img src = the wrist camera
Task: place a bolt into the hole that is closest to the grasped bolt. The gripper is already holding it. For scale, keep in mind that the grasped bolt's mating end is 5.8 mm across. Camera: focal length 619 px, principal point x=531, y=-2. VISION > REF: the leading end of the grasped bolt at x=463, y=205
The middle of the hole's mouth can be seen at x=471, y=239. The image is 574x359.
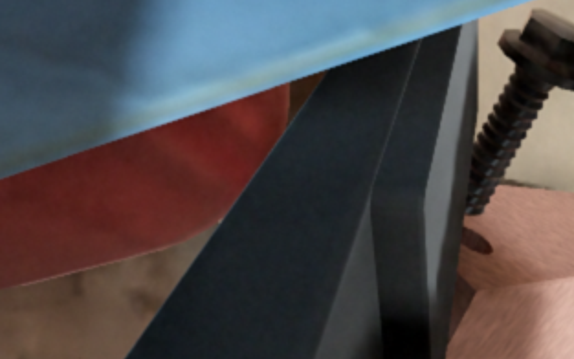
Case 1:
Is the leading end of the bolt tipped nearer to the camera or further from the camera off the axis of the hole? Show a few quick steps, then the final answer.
If it were straight, the bolt would be seen about 73° from end-on
It's seen about 60° from end-on
Its back end leans 73 - 60 = 13° nearer to the camera, so its leading end points further from the camera
Answer: Further

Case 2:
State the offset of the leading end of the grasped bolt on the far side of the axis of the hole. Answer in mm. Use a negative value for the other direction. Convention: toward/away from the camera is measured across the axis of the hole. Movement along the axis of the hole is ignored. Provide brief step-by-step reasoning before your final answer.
Leading end at x=463, y=205, hole at x=471, y=239
Gap along the axis ≈ 2.7 mm
Pushed straight in, it lands at x=453, y=223
Its miss has a component of 5.0 px further from the camera
Scale that way ≈ 2.68 px/mm
Offset = 5.0 / 2.68 = 1.9 mm
Answer: 1.9

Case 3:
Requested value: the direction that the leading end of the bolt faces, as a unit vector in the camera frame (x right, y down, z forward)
[-0.46, 0.86, 0.19]

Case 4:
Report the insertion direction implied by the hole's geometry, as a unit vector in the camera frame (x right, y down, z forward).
[-0.48, 0.88, -0.03]

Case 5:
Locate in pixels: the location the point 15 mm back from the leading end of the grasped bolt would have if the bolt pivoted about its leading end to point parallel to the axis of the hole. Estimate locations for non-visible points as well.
x=517, y=105
